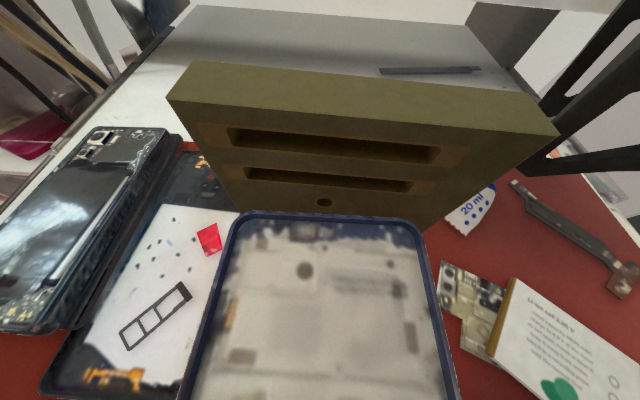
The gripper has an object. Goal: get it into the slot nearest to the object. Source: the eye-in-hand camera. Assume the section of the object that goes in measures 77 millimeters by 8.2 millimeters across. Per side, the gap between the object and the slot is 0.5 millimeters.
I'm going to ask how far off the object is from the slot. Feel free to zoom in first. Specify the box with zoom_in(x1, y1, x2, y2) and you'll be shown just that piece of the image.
zoom_in(130, 20, 510, 400)
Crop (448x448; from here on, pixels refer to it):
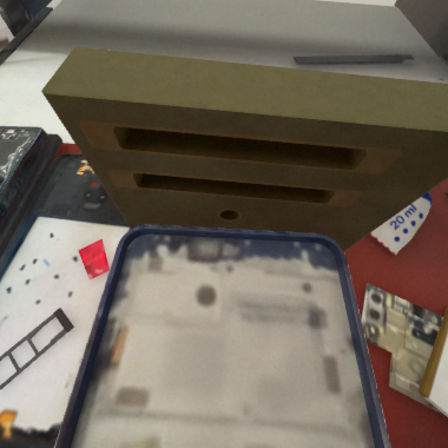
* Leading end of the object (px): [231, 232]
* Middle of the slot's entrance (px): [233, 189]
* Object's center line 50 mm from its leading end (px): [225, 409]
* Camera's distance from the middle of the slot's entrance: 9.3 cm
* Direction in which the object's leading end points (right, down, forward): [0.05, -0.85, 0.53]
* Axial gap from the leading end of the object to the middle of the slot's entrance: 17.7 mm
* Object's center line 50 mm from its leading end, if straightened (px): [222, 408]
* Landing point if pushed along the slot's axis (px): [234, 192]
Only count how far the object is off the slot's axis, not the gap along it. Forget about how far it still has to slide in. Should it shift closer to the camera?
Yes
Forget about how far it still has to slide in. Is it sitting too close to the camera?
No
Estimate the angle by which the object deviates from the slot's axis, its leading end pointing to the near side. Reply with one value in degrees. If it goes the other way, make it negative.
-1
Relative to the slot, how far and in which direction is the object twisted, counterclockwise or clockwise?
It's twisted 3° counterclockwise.
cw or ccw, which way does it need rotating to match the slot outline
cw
